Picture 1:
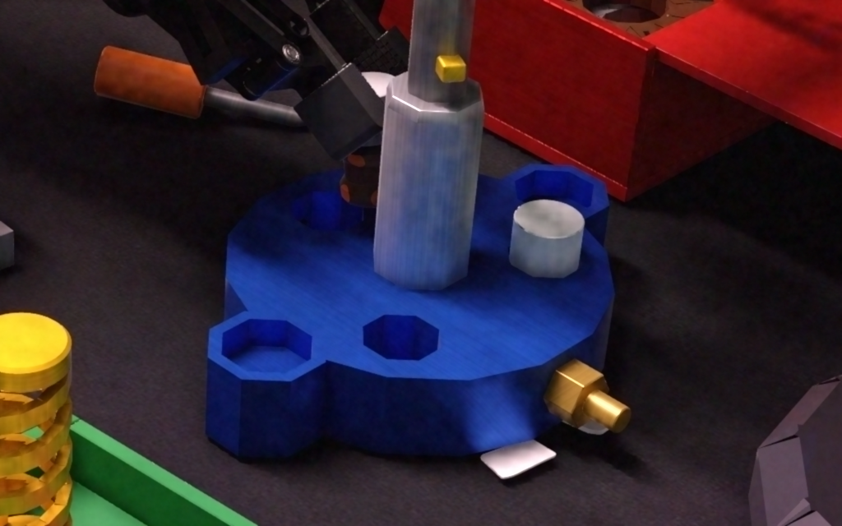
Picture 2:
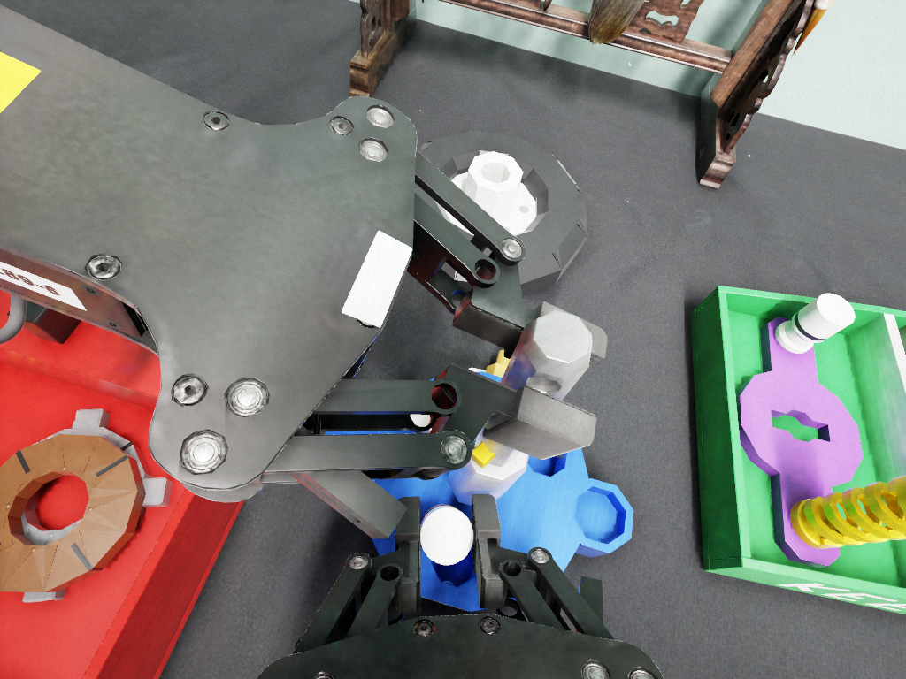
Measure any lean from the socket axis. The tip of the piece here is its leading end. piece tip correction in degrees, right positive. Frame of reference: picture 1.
-9

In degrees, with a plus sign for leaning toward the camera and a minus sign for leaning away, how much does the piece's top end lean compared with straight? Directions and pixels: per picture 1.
-6°

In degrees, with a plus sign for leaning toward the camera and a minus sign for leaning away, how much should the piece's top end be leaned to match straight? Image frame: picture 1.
+6°

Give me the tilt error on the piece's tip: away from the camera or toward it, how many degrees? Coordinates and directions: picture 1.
Toward the camera, 6°

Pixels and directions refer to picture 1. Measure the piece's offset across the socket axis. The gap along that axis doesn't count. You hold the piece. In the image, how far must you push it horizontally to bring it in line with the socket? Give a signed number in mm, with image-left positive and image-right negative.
+12 mm

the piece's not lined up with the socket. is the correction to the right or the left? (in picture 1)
to the left
